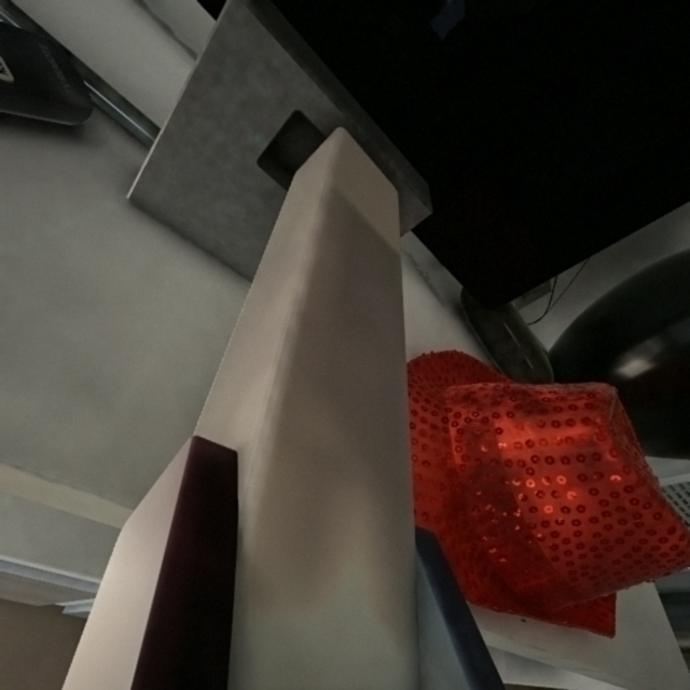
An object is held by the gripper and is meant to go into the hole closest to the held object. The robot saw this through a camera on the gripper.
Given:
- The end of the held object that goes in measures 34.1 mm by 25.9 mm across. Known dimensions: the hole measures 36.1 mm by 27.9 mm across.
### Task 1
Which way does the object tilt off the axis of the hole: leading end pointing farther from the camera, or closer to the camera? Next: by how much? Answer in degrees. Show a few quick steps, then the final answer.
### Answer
Leading end at (347, 181)
50 mm back along its center line: (334, 252)
If it were straight, that would be at (336, 255)
The difference has a component of 2.6 px closer to the camera
At about 2.75 px/mm, that's 2.6 / 2.75 = 0.9 mm
Its back end leans asin(0.9 / 50) = 1° that way, so its leading end points farther from the camera
Answer: farther, 1°
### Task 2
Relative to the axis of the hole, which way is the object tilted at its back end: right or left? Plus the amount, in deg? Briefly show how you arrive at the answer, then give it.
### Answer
Leading end at (347, 181)
50 mm back along its center line: (334, 252)
If it were straight, that would be at (336, 255)
The difference has a component of 2.6 px left
At about 3.27 px/mm, that's 2.6 / 3.27 = 0.8 mm
Its back end leans asin(0.8 / 50) = 1° that way, so its leading end points right
Answer: left, 1°
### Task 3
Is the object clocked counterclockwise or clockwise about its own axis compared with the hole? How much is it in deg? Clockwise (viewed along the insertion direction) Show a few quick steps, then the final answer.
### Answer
Across its leading end, its midline runs from (318, 149) to (373, 210)
Matched to the hole, that would run from (317, 150) to (374, 209)
So it's rolled about 2° clockwise
Answer: clockwise, 2°
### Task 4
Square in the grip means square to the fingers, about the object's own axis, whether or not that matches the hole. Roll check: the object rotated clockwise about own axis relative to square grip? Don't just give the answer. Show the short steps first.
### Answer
Across its leading end, its midline runs from (318, 149) to (373, 210)
Square in the fingers, that would run from (315, 153) to (376, 207)
So it's rolled about 6° clockwise
Answer: yes
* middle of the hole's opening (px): (310, 170)
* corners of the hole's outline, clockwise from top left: (296, 106), (366, 178), (321, 221), (254, 163)
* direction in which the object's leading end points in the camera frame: [0.08, -0.73, 0.67]
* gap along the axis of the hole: 5.4 mm
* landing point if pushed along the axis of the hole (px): (348, 175)
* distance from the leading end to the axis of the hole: 15.5 mm
